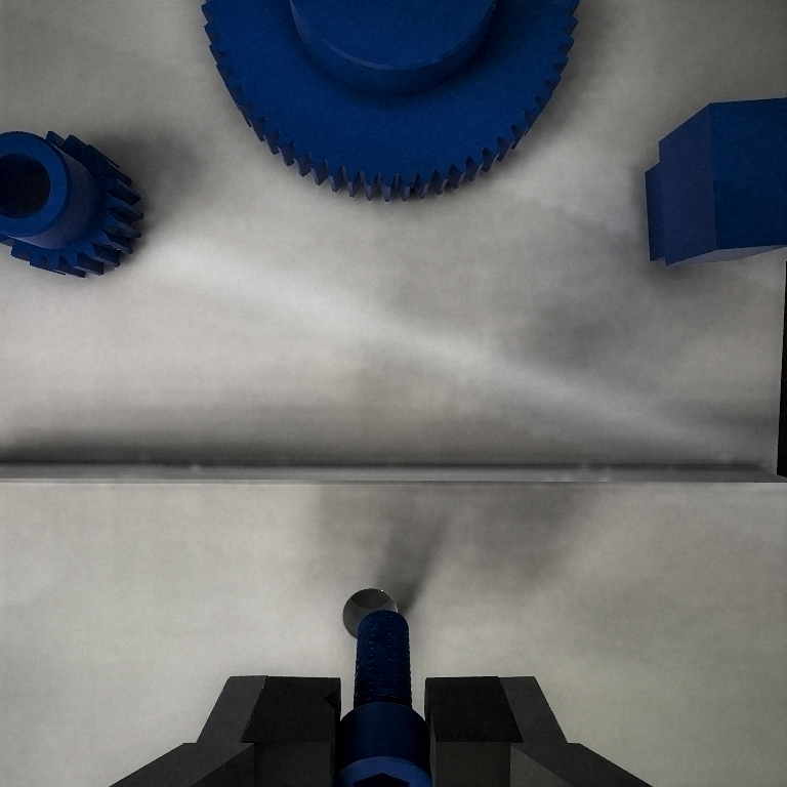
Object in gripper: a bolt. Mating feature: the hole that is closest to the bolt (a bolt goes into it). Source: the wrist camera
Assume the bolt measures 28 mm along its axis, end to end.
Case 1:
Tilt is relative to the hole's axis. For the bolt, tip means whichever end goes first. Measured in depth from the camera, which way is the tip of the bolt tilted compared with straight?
Toward the camera
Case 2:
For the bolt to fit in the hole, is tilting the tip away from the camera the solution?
Yes
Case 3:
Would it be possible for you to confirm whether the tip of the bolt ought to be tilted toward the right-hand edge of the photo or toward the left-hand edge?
It ought to be tilted toward the left-hand edge.
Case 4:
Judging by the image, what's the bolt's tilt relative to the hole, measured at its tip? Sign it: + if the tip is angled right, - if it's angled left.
1.6°
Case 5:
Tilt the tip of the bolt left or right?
Left
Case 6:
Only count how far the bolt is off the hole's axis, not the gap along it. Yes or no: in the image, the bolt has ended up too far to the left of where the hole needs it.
No
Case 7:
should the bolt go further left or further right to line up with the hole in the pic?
further left
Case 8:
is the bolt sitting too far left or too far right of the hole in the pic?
too far right
